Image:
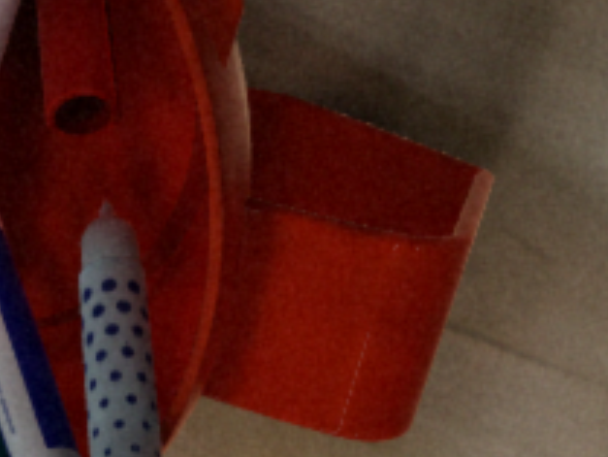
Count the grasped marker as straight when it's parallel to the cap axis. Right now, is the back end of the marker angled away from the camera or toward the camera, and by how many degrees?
Toward the camera, 4 degrees
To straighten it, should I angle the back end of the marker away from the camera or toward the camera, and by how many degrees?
Away from the camera, 4 degrees
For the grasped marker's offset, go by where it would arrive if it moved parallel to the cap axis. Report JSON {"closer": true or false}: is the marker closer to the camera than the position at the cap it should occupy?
{"closer": false}
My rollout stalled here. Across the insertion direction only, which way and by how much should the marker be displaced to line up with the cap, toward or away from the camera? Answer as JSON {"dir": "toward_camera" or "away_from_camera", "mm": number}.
{"dir": "toward_camera", "mm": 2.6}
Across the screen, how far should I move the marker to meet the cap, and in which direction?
2.3 mm to the left
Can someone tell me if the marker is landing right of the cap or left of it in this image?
It's landing right of it.
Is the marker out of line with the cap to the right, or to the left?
right
